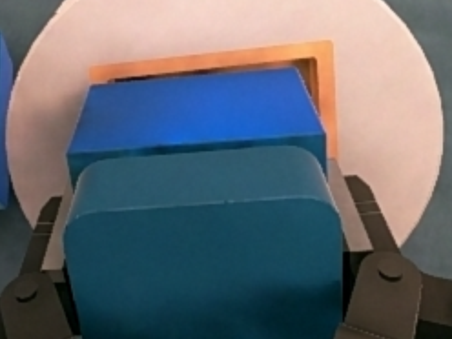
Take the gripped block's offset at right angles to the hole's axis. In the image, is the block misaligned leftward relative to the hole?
Yes
